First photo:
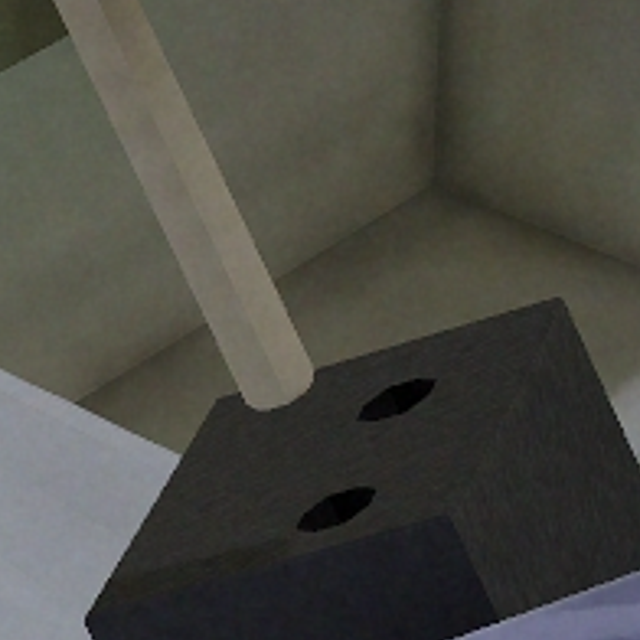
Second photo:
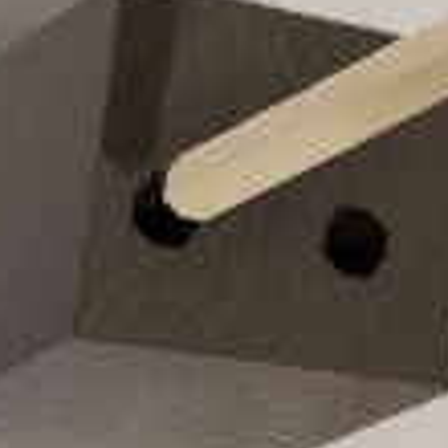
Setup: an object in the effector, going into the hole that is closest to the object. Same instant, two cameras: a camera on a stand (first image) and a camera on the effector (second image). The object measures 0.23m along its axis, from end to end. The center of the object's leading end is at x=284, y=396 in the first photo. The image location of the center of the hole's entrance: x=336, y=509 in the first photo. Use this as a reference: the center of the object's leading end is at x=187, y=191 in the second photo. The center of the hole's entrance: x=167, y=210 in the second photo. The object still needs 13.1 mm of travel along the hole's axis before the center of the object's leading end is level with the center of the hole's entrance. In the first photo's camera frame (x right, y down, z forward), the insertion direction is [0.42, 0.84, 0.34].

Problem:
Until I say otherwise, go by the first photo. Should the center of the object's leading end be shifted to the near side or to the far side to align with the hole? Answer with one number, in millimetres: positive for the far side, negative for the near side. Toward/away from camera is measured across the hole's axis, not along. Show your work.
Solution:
The first photo: leading end at x=284, y=396, hole at x=336, y=509
The second photo: leading end at x=187, y=191, hole at x=167, y=210
Let g be the gap along the axis, d the offset away from the first photo's camera, and s the offset to the right in the first photo
s ≈ 0.2 mm
In the first photo it looks 10.5 mm out along the axis: 0.94 g + 0.35 d = 10.5
In the second photo it looks 2.2 mm out along the axis: 0.51 g + 0.85 d - 0.15 s = 2.2
Solving: g = 13.1 mm, d = -5.3 mm
=> +5.3
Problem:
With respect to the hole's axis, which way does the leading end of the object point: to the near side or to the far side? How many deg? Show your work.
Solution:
Leading end at x=284, y=396
20 mm back along its center line: x=185, y=188
If it were straight, that would be at x=186, y=193
The difference has a component of 5.5 px to the far side
At about 3.5 px/mm, that's 5.5 / 3.5 = 1.6 mm
Its back end leans asin(1.6 / 20) = 5° that way, so its leading end points to the near side
=> 5° to the near side
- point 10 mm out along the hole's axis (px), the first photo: x=289, y=411
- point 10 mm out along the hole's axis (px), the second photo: x=218, y=182
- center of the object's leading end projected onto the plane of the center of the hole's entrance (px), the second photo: x=120, y=228
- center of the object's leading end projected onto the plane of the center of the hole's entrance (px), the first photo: x=347, y=527
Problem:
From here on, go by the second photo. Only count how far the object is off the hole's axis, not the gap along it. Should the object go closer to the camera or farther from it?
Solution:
Farther
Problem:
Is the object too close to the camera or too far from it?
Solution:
Too close
